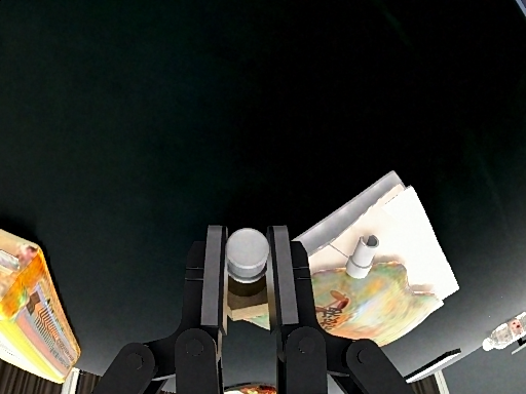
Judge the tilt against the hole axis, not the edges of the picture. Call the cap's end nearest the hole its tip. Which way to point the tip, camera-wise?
Toward the camera.
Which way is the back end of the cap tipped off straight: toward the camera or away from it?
The back end is tipped toward the camera.
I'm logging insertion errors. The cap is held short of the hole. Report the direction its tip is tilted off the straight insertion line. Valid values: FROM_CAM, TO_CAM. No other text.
FROM_CAM
